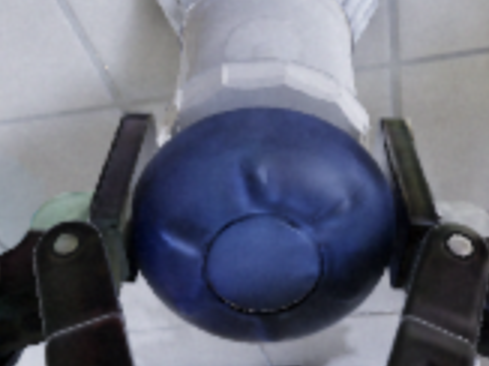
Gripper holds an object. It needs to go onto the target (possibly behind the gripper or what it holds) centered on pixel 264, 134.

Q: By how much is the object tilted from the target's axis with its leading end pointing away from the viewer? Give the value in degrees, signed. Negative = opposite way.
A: +25
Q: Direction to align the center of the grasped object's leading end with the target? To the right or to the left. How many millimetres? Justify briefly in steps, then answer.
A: Leading end at (262, 229), target at (264, 134)
Gap along the axis ≈ 28.0 mm
Pushed straight on, it lands at (264, 135)
Its miss has a component of 0.8 px to the left
Scale that way ≈ 3.89 px/mm
Offset = 0.8 / 3.89 = 0.2 mm
=> Right, 0.2 mm
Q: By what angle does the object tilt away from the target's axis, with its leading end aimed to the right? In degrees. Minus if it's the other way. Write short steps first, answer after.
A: Leading end at (262, 229)
10 mm back along its center line: (262, 255)
If it were straight, that would be at (261, 269)
The difference has a component of 0.3 px to the right
At about 4.76 px/mm, that's 0.3 / 4.76 = 0.1 mm
Its back end leans asin(0.1 / 10) = 1° that way, so its leading end points to the left
=> -1
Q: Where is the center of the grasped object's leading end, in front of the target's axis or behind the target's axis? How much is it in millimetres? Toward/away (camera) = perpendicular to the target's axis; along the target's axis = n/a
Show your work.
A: Leading end at (262, 229), target at (264, 134)
Gap along the axis ≈ 28.0 mm
Pushed straight on, it lands at (264, 135)
Its miss has a component of 0.7 px away from the viewer
Scale that way ≈ 2.59 px/mm
Offset = 0.7 / 2.59 = 0.3 mm
=> Behind, 0.3 mm
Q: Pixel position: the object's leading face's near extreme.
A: (263, 105)
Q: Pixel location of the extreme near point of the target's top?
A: (266, 56)
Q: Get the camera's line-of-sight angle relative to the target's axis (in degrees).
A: 48 degrees
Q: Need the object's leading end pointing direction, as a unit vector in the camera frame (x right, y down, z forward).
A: [0.00, -0.41, 0.91]
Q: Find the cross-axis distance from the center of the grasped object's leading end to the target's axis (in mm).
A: 0.4 mm
